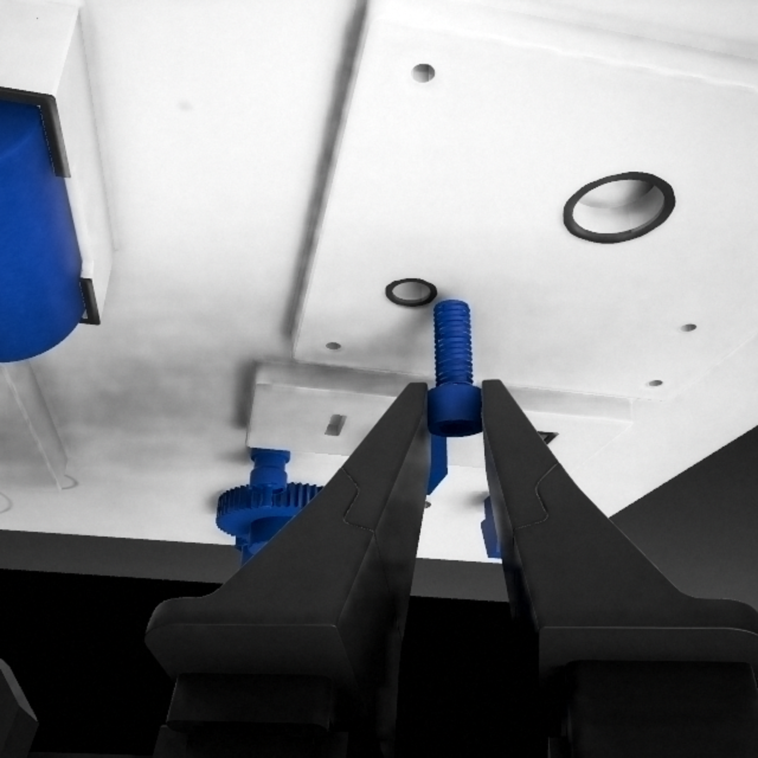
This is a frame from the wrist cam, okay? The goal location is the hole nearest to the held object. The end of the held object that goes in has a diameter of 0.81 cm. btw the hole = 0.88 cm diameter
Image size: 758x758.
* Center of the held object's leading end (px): (451, 307)
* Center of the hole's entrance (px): (411, 292)
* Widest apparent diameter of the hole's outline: 39 px
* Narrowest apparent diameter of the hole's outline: 21 px
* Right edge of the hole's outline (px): (430, 292)
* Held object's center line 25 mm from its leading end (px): (455, 414)
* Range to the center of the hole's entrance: 18.1 cm
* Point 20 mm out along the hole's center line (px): (411, 370)
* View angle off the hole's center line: 57°
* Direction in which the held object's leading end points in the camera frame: [0.00, -0.93, 0.36]
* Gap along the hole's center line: 4.8 mm
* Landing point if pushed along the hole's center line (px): (451, 289)
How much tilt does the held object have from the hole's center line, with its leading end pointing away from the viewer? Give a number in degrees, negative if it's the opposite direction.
-6
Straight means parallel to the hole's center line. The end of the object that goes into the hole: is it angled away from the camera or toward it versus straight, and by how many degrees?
Toward the camera, 6°
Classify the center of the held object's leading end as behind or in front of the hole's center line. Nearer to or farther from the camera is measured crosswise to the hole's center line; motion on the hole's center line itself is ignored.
In front
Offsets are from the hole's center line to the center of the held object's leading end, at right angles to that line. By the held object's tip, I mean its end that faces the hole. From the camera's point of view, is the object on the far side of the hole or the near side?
The near side
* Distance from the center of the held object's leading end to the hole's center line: 9.1 mm
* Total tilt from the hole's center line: 6°
